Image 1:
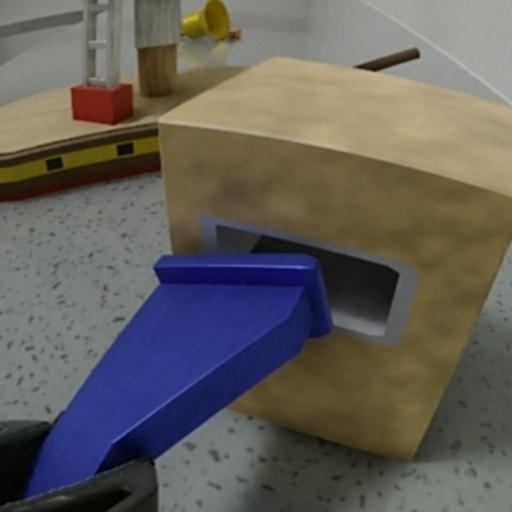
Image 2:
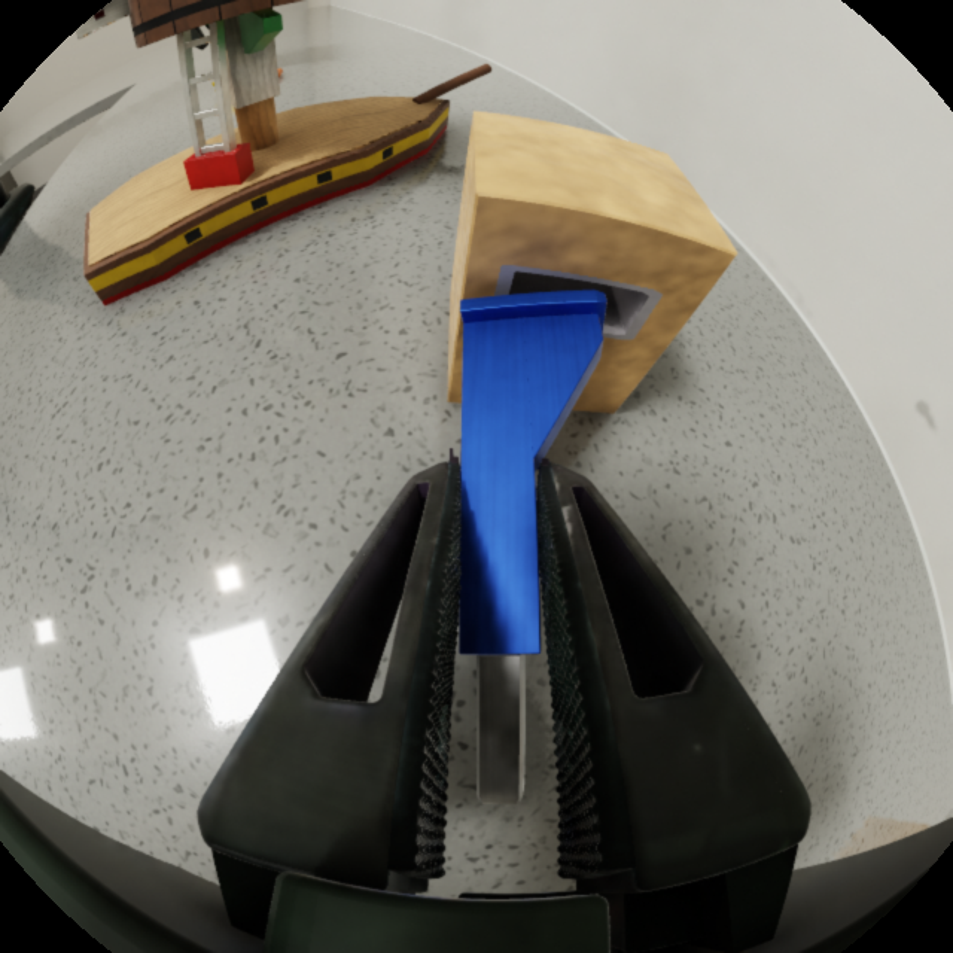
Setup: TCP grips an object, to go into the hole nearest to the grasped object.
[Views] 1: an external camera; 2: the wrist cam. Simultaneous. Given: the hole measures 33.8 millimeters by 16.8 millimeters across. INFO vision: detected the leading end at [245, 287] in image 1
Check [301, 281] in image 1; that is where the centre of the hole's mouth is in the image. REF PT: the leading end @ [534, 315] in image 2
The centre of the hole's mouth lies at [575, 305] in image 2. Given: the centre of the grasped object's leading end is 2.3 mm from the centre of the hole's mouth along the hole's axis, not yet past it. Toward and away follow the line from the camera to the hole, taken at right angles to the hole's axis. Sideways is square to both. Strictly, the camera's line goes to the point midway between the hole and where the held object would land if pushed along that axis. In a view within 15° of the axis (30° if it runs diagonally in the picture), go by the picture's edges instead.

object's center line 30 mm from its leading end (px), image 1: [166, 414]
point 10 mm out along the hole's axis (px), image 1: [282, 317]
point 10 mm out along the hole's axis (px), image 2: [582, 336]
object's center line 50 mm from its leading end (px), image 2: [551, 521]
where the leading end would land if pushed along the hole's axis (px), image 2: [533, 308]
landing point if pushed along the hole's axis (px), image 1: [250, 280]
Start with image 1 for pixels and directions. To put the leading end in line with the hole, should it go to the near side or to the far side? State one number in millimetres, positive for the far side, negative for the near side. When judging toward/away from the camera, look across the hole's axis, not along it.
-6.4
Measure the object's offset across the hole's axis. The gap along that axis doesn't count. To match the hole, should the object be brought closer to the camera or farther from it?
Closer
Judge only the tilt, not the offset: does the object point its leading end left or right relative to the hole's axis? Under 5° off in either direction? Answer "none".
none
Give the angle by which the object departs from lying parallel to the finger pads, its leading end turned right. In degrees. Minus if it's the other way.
0
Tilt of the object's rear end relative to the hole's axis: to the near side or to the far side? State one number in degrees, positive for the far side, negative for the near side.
1
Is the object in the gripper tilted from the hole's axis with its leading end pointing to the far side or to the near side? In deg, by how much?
near side, 1°
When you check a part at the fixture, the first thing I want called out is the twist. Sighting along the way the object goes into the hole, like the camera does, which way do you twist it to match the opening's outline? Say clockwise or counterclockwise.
clockwise
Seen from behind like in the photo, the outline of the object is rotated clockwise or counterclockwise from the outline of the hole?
counterclockwise
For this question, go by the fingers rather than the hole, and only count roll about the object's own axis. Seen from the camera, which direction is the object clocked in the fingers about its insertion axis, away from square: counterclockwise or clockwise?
counterclockwise
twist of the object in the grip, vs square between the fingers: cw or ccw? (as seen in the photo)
ccw
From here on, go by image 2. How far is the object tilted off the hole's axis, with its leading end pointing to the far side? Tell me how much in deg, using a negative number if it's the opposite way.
-1
